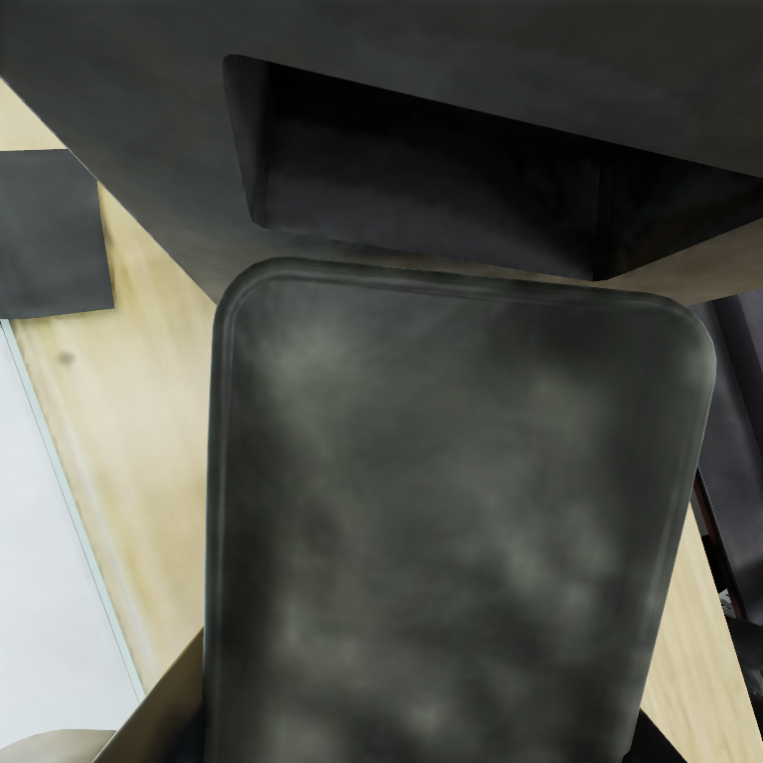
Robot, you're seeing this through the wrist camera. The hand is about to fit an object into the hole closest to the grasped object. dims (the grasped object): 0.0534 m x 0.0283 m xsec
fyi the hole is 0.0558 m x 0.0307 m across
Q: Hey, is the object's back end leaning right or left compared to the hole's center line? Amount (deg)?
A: Left, 2 degrees

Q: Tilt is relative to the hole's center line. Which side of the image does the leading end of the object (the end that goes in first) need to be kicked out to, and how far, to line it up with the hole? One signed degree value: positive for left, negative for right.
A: 2°

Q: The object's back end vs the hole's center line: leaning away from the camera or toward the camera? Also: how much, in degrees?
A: Away, 9 degrees

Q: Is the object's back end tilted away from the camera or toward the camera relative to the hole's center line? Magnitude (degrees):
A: Away, 9 degrees

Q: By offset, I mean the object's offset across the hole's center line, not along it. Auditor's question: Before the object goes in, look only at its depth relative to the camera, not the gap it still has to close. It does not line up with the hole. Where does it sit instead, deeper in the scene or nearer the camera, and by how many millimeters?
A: Deeper in the scene, 5.6 mm

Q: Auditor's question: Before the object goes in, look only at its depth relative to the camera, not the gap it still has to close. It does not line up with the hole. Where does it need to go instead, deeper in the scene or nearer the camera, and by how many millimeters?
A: Nearer the camera, 5.6 mm

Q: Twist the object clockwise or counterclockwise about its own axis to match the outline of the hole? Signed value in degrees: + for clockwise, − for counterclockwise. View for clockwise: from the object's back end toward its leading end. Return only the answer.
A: 12

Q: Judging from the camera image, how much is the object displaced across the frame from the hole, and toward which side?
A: 3.1 mm toward the left

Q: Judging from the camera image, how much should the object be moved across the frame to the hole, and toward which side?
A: 3.1 mm toward the right

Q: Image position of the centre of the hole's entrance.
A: [483, 213]

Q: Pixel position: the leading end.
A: [452, 281]

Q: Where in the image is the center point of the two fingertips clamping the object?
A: [397, 671]

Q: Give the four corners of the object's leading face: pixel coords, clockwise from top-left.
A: [244, 239], [705, 286], [578, 306], [305, 278]

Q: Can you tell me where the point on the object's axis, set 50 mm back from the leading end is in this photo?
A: [410, 630]

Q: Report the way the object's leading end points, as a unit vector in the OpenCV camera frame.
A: [0.10, -0.99, -0.11]

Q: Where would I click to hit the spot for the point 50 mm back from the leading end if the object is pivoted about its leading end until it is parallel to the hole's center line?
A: [420, 672]

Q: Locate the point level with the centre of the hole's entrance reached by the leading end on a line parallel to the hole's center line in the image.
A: [456, 233]
